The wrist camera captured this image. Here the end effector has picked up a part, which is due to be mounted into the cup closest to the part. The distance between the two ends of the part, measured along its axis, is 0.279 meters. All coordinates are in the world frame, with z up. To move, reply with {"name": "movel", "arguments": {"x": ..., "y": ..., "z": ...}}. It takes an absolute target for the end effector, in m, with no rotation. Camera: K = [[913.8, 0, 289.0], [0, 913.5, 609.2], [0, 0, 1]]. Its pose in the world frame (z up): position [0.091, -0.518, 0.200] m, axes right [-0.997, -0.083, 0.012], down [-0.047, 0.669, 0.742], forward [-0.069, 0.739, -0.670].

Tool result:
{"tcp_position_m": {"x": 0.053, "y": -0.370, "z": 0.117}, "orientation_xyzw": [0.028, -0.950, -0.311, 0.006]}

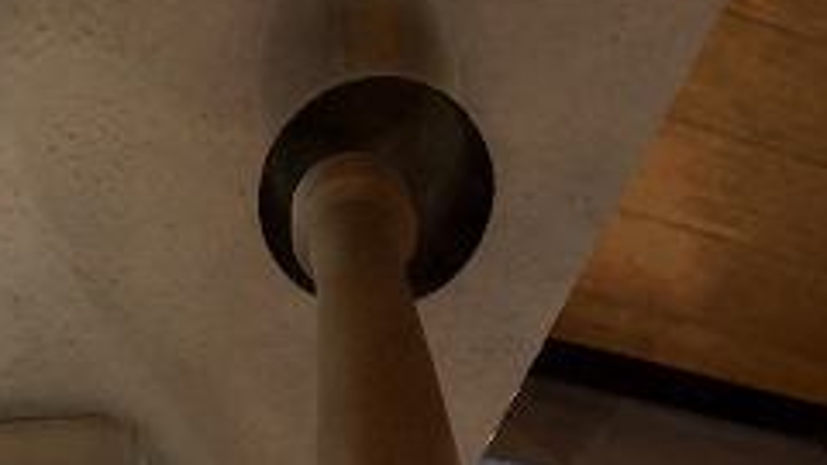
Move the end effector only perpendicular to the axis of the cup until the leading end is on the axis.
{"name": "movel", "arguments": {"x": 0.044, "y": -0.370, "z": 0.117}}
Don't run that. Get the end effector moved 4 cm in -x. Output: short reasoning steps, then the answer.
Now at {"x": 0.053, "y": -0.370, "z": 0.117}
Move by {"x": -0.040, "y": 0.000, "z": 0.000}
x: 0.053 - 0.040 = 0.013
y: -0.370 + 0.000 = -0.370
z: 0.117 + 0.000 = 0.117
Answer: {"name": "movel", "arguments": {"x": 0.013, "y": -0.370, "z": 0.117}}
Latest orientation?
[0.028, -0.950, -0.311, 0.006]
